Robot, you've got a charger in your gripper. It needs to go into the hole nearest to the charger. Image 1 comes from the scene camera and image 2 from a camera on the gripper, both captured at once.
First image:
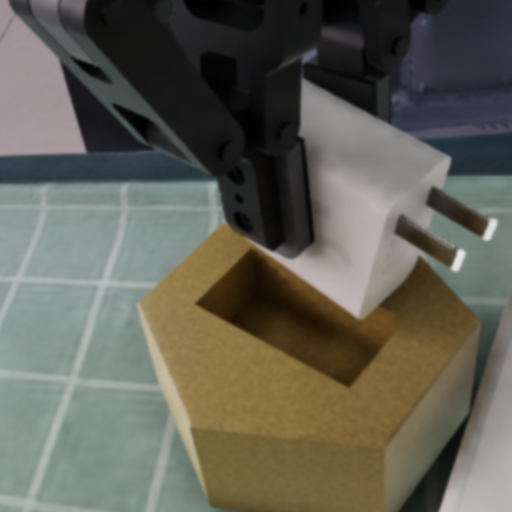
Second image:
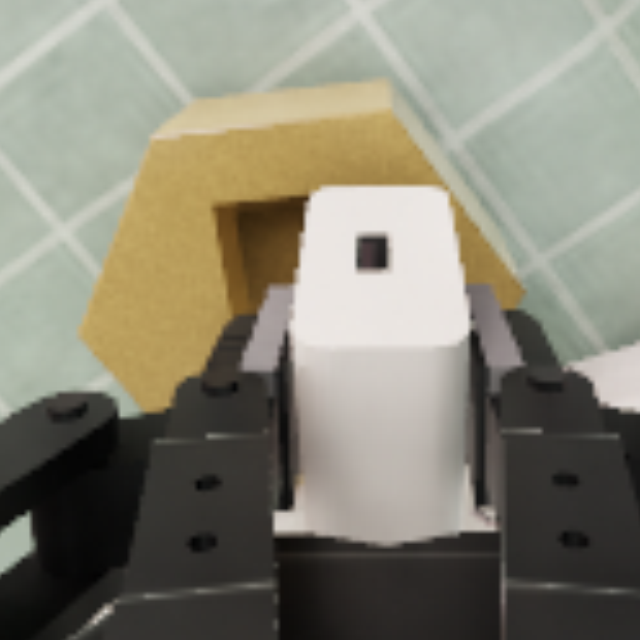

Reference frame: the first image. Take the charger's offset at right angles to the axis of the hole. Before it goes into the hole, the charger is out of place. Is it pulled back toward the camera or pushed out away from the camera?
Pushed out
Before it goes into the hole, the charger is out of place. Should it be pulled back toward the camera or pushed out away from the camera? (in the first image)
Pulled back
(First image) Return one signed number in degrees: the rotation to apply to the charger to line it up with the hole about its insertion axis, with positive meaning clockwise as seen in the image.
-5
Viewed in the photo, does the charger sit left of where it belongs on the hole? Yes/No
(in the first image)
No
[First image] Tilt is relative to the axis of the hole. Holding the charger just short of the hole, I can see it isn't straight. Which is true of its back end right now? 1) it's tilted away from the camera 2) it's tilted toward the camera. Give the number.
2
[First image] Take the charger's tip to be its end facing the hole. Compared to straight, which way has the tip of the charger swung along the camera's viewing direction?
Away from the camera
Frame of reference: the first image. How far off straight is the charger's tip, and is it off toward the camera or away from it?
7°, away from the camera
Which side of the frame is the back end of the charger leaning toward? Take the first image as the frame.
Right
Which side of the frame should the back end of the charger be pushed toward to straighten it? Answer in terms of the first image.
Left
